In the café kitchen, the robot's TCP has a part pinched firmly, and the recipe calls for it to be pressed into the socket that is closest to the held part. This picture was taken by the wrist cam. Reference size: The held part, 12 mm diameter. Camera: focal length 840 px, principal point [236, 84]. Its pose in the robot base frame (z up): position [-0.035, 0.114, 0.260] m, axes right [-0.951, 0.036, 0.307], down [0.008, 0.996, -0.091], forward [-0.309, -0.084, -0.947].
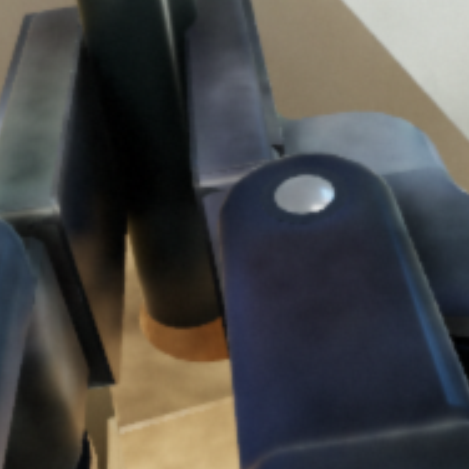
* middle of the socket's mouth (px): [210, 306]
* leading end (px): [190, 294]
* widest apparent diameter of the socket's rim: 144 px
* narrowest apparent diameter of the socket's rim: 102 px
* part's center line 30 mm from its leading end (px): [153, 88]
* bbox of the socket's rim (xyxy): [139, 258, 282, 362]
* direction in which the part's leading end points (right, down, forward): [0.11, 0.86, 0.49]
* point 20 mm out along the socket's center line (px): [193, 174]

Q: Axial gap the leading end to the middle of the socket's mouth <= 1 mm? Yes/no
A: yes
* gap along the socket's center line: 0.9 mm
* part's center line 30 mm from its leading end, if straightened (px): [161, 85]
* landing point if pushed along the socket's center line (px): [191, 299]

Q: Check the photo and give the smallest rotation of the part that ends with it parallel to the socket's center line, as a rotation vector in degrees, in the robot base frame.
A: [0, -1, -2]

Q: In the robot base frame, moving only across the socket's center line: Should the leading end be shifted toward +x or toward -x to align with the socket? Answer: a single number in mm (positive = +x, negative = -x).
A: -2.0

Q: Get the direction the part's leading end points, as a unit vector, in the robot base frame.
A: [-0.25, 0.82, -0.51]

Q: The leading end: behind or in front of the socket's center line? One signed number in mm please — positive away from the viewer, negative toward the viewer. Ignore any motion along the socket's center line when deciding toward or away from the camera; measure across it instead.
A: +1.7

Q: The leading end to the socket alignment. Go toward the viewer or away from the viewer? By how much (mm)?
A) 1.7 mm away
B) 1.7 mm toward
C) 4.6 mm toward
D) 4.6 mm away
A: B

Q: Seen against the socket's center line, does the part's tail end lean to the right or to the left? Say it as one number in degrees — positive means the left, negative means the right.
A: +2
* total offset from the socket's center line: 2.9 mm
